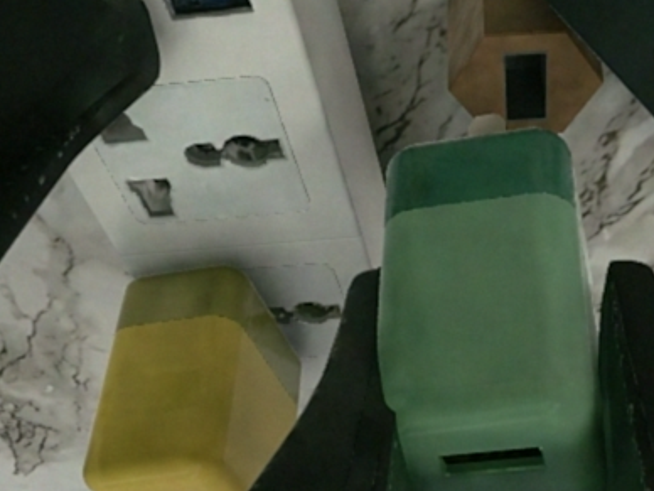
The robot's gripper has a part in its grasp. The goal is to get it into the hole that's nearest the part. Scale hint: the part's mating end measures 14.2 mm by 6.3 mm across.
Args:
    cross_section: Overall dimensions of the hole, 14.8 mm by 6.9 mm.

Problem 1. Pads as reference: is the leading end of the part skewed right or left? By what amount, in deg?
0 degrees
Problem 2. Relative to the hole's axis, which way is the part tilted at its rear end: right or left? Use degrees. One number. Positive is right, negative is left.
0
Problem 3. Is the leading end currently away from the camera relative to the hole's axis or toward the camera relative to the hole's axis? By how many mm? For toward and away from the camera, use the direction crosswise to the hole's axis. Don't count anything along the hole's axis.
0.1 mm away
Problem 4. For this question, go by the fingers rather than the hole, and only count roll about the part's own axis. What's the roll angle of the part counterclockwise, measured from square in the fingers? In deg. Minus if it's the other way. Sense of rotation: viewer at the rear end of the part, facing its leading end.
+10
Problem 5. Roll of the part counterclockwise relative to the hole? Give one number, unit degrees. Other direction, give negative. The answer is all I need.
+8
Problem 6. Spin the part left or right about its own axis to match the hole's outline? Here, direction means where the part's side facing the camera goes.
right
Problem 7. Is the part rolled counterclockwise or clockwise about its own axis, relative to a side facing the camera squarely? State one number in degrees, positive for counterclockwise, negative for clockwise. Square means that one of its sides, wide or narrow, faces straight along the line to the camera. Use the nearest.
+9
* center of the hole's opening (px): [525, 87]
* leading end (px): [494, 144]
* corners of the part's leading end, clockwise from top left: [470, 116], [502, 111], [516, 171], [486, 175]
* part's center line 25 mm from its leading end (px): [497, 265]
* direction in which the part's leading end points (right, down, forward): [0.00, -0.81, 0.59]
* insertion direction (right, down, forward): [0.00, -0.80, 0.60]
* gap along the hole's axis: 13.0 mm
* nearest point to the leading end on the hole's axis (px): [529, 142]
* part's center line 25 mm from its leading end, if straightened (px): [498, 264]
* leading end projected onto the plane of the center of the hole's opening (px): [492, 90]
